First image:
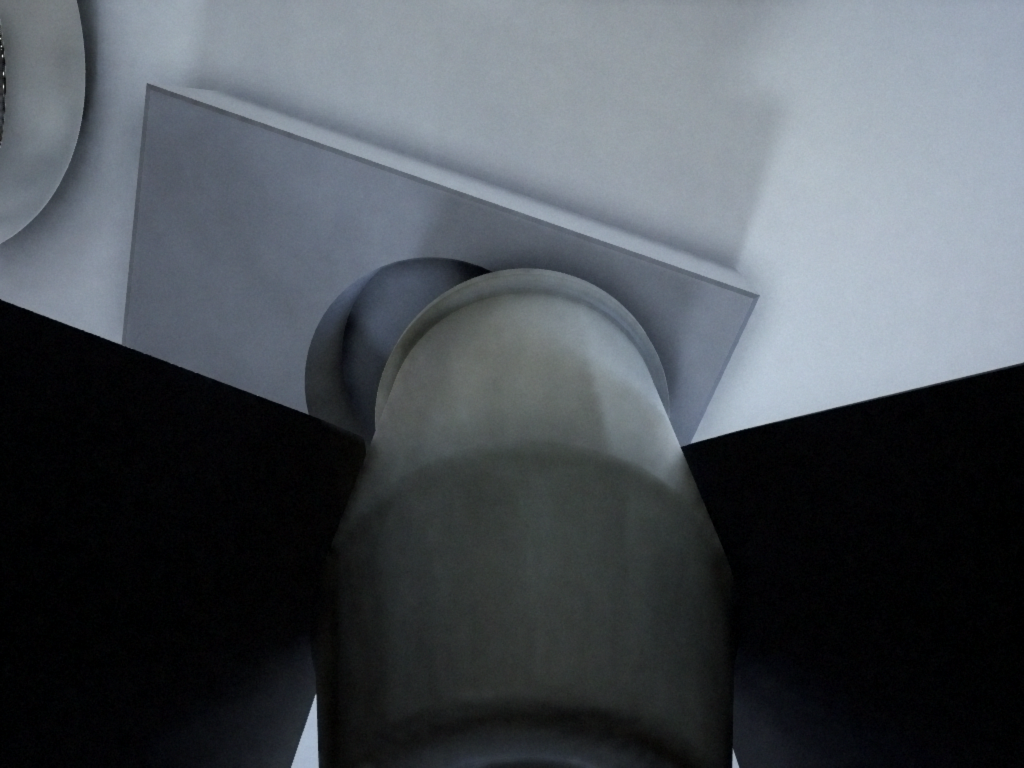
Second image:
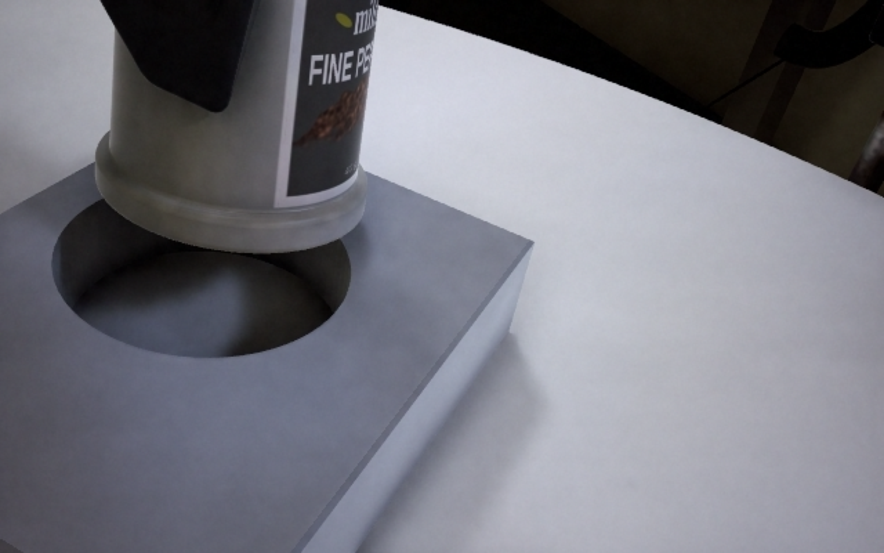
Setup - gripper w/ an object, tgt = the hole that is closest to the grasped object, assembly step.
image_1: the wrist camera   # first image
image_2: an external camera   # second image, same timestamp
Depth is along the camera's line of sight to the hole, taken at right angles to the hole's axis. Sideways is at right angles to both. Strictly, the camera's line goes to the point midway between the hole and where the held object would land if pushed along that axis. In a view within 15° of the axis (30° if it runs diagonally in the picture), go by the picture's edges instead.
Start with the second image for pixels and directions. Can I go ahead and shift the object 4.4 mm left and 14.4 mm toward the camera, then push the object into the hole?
No. Swing the object's back end 3° left and 8° toward the camera, pivoting on its leading end. Then make that move, and guide it straight in.
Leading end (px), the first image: (521, 411)
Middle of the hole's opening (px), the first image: (436, 401)
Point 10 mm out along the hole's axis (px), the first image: (420, 424)
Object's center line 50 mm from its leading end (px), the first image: (531, 628)
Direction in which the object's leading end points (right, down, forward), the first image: [0.00, -0.36, 0.93]
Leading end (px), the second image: (234, 190)
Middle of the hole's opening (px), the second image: (206, 257)
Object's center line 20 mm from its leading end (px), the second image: (243, 83)
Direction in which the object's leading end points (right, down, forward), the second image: [-0.20, 0.85, 0.49]
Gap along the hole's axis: 3.9 mm
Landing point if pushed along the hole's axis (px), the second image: (233, 208)
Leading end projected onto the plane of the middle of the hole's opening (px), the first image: (524, 402)

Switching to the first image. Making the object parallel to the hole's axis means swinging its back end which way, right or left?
Left

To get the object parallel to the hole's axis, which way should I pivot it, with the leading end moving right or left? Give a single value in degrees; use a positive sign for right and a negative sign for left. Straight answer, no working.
+8
